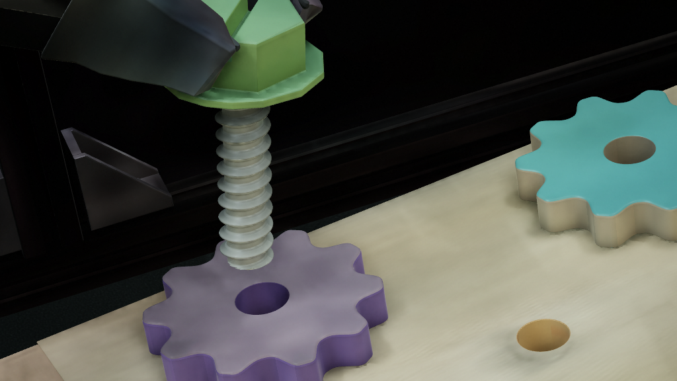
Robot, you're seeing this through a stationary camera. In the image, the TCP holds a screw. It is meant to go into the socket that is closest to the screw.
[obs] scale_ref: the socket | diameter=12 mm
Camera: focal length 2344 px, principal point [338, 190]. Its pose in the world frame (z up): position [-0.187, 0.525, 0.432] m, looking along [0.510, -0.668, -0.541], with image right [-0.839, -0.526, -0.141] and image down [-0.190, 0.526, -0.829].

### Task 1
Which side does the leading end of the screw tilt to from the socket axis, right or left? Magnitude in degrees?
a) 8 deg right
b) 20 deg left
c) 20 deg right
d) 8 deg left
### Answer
d
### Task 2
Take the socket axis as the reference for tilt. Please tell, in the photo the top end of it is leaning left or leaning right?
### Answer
right
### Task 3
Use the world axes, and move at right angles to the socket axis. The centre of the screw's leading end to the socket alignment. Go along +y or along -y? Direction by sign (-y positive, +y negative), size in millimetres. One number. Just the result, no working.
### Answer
-0.3
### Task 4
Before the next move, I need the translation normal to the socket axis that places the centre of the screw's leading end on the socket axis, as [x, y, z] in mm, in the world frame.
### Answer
[-1.6, 0.3, 0.0]
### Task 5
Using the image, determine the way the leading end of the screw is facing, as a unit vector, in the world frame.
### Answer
[0.08, 0.12, -0.99]
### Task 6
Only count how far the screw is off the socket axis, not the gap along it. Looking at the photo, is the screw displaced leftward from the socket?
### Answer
Yes
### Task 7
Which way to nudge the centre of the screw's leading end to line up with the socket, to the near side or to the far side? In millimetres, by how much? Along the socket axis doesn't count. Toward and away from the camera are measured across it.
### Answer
1.3 mm to the near side
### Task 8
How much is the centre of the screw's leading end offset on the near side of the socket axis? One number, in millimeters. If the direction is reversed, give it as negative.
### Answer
-1.3
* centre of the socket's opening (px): [262, 297]
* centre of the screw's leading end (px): [249, 258]
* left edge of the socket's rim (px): [234, 303]
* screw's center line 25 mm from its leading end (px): [246, 157]
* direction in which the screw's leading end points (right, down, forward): [0.01, 0.87, 0.49]
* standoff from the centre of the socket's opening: 10.0 mm
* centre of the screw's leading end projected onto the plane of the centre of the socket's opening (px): [256, 295]
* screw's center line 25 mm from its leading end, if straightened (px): [230, 162]
